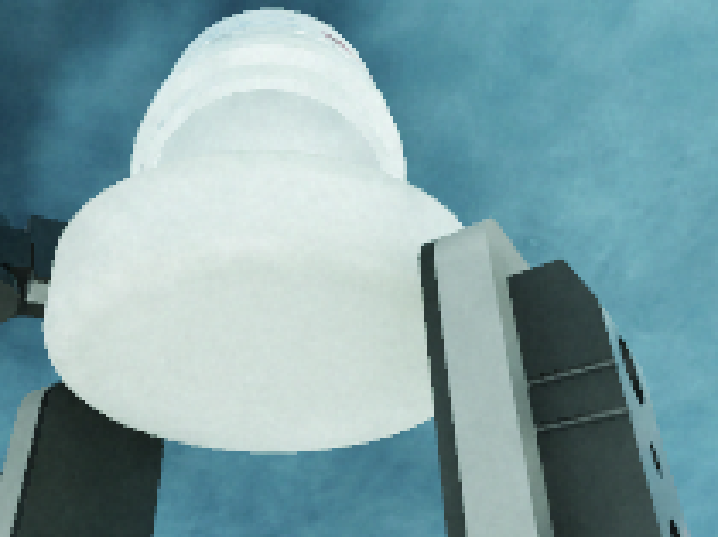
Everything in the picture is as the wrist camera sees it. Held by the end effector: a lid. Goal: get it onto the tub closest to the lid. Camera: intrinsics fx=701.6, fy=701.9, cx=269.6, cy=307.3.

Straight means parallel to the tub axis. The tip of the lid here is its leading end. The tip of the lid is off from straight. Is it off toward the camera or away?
toward
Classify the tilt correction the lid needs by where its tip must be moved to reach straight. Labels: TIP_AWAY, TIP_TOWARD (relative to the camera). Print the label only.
TIP_AWAY
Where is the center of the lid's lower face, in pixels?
(267, 297)
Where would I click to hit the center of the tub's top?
(267, 209)
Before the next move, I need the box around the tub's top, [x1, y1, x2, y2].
[138, 78, 396, 317]
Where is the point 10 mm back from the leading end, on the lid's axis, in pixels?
(265, 363)
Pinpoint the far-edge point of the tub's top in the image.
(263, 318)
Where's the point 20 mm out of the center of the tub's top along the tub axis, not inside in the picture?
(264, 267)
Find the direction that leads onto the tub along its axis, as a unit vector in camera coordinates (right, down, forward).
[0.01, -0.54, 0.84]
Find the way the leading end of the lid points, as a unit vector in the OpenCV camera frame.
[0.02, -0.84, 0.54]
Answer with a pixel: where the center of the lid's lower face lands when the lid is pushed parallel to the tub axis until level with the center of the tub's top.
(269, 207)
